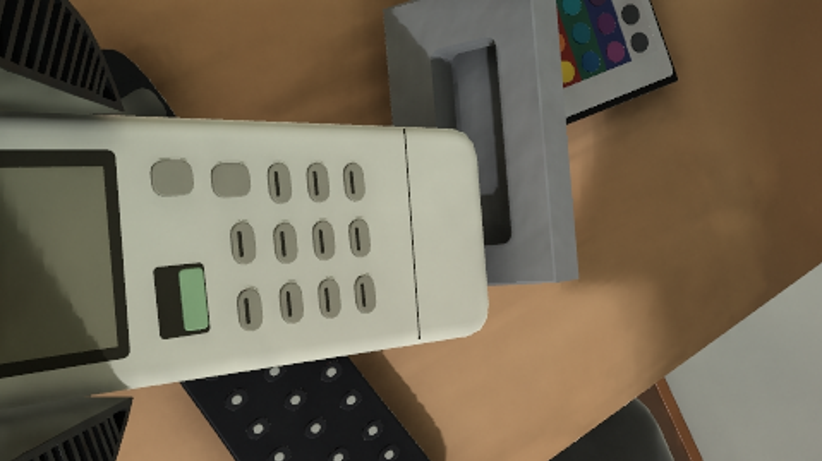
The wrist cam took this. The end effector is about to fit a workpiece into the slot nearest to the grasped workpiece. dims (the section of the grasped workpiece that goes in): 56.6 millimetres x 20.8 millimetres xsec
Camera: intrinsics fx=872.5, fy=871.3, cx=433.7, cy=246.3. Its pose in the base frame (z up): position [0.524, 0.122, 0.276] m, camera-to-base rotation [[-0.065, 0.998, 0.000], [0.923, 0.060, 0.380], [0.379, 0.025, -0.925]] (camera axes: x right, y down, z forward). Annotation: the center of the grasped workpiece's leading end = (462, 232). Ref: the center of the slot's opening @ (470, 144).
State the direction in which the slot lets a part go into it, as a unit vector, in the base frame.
[-0.09, 0.85, -0.52]
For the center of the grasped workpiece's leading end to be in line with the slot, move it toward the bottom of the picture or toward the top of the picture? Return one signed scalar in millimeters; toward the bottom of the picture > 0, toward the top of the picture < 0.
-25.0
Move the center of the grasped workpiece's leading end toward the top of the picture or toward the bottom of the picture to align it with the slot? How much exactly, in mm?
25.0 mm up
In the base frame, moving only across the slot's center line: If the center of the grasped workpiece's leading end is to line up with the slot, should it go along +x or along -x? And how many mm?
24.9 mm -x
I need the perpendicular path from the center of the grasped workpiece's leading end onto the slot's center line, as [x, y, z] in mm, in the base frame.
[-24.9, -2.3, 0.5]
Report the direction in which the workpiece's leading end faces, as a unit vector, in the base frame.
[-0.11, 0.94, -0.31]
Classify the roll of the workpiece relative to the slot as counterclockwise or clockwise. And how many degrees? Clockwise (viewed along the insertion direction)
0.5° counterclockwise
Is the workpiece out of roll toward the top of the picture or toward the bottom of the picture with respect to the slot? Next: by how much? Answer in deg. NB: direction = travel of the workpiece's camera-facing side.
0.5° up
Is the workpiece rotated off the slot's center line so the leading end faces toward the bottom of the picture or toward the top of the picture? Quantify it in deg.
1.0° up
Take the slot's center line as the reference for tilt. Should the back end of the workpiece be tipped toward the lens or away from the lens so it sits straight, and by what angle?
Toward the lens, 13.5°
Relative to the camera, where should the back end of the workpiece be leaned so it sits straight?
Toward the camera
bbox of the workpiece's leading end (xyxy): [432, 141, 494, 318]
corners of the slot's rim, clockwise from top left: (429, 50), (495, 34), (512, 243), (446, 248)
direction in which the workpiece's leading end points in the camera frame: [0.76, -0.06, 0.64]
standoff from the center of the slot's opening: 4.3 mm
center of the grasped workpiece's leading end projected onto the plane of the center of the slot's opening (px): (471, 231)
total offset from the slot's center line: 25.0 mm
